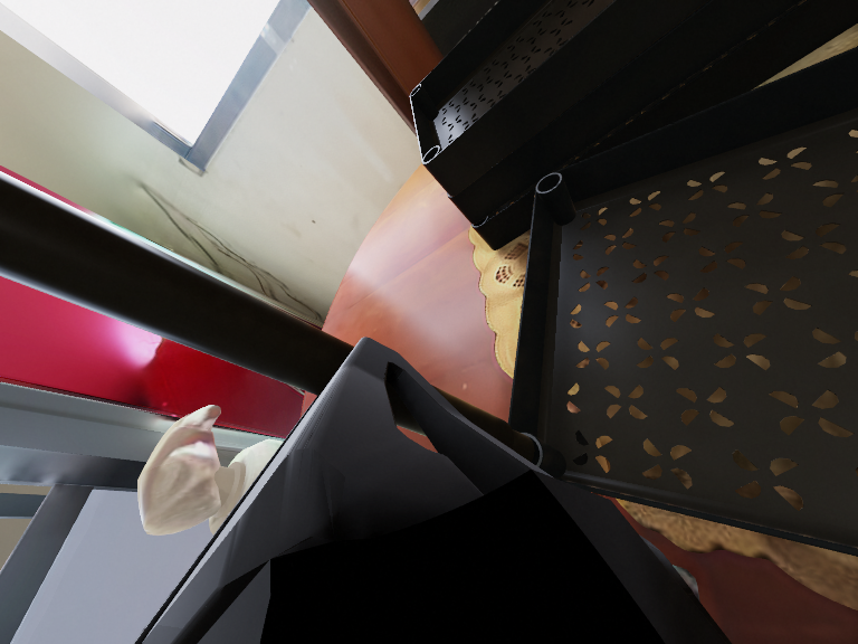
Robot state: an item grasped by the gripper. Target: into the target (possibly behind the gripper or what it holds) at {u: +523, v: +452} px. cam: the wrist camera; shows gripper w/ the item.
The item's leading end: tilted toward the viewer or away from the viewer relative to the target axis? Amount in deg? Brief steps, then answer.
If it were straight, the item would be seen about 24° from end-on
It's seen about 36° from end-on
Its rear end leans 36 - 24 = 12° away from the viewer, so its leading end points toward the viewer
Final answer: 12° toward

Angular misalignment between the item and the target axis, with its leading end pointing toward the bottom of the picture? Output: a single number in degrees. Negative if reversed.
+1
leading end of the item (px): (521, 450)
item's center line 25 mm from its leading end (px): (484, 434)
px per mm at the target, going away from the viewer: 2.2
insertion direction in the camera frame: [0.62, 0.45, 0.65]
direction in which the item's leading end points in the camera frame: [0.74, 0.47, 0.49]
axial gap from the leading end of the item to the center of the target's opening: 1.8 mm
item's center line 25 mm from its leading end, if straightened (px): (494, 440)
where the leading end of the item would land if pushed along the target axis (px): (523, 451)
